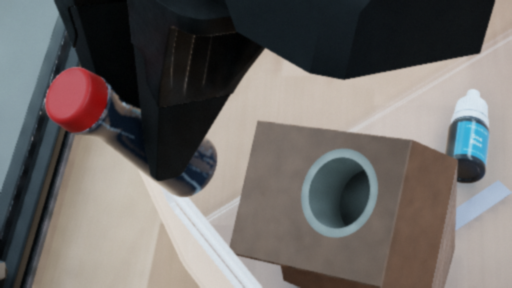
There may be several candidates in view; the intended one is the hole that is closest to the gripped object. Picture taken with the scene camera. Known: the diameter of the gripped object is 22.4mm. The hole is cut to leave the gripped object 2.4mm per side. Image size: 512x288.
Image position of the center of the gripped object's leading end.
[190, 166]

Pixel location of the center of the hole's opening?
[338, 192]

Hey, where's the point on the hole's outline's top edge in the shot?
[349, 158]

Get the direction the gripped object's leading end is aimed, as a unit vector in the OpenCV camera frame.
[0.53, 0.35, 0.77]

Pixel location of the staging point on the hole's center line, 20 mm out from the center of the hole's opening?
[309, 183]

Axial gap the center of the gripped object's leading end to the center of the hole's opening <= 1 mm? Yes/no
no

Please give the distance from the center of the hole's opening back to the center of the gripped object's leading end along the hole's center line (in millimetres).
67.1

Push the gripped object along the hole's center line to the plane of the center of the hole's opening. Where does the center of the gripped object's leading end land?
[302, 200]

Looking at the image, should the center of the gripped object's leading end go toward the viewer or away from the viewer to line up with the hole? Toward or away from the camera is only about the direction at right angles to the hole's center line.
toward

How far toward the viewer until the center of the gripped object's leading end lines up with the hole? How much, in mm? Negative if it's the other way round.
14.8

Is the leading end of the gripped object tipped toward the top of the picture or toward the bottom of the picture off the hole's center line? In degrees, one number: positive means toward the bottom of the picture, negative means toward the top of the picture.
8.9

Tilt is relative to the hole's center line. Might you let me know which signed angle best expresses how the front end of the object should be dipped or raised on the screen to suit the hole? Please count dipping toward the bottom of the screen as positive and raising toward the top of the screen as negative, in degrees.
-8.9°
